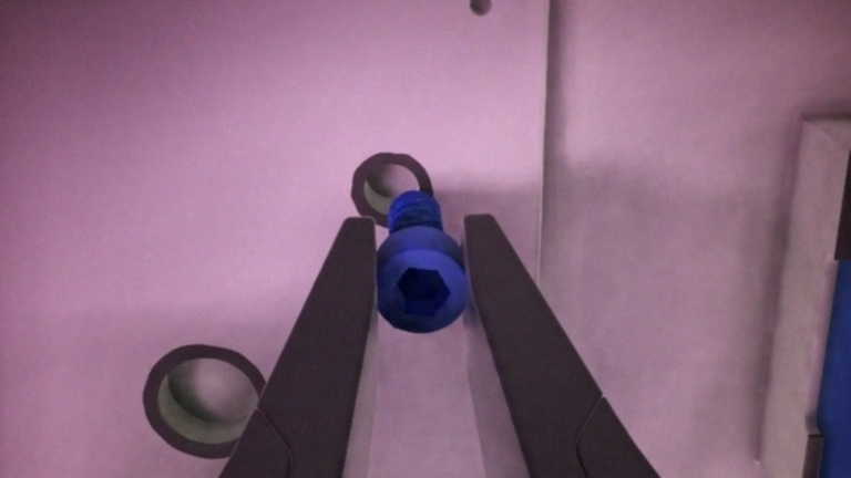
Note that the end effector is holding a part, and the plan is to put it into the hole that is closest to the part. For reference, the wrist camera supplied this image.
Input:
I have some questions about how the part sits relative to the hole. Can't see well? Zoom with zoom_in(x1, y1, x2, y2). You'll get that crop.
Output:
zoom_in(310, 100, 530, 320)
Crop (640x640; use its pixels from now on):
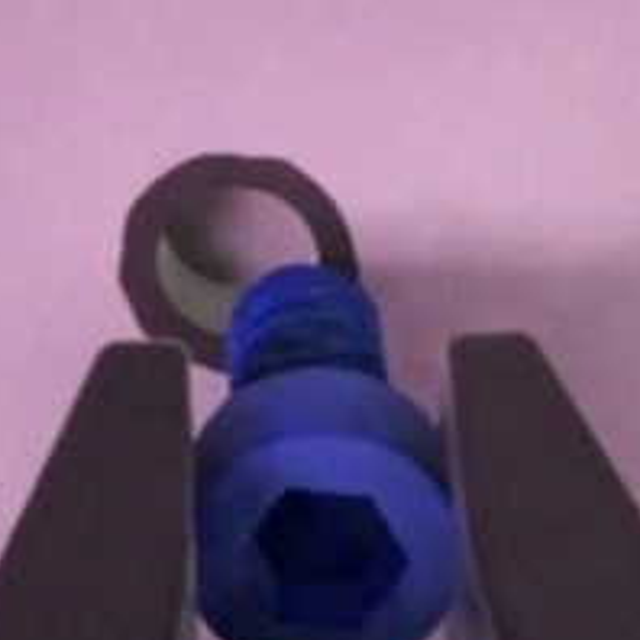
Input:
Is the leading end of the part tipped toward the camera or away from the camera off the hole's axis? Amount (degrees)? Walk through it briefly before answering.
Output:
Leading end at [304, 329]
20 mm back along its center line: [308, 483]
If it were straight, that would be at [310, 462]
The difference has a component of 21.3 px away from the camera
At about 19.26 px/mm, that's 21.3 / 19.26 = 1.1 mm
Its back end leans asin(1.1 / 20) = 3° that way, so its leading end points toward the camera
Final answer: toward, 3 degrees
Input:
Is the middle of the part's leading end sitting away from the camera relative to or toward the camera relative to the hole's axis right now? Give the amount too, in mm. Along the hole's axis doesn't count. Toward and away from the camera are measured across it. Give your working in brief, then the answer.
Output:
Leading end at [304, 329], hole at [237, 265]
Gap along the axis ≈ 1.0 mm
Pushed straight in, it lands at [303, 323]
Its miss has a component of 59.1 px away from the camera
Scale that way ≈ 17.37 px/mm
Offset = 59.1 / 17.37 = 3.4 mm
Final answer: away, 3.4 mm
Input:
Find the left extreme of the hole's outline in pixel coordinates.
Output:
[155, 266]
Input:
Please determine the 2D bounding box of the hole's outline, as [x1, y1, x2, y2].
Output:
[156, 187, 318, 341]
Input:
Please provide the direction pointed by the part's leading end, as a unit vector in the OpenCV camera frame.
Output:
[-0.02, -0.40, 0.92]
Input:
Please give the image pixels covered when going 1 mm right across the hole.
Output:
18.4
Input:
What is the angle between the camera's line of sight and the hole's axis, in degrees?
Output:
17 degrees
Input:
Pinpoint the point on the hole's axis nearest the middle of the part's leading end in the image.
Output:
[237, 271]
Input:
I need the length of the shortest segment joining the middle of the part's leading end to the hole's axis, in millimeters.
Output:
4.9 mm
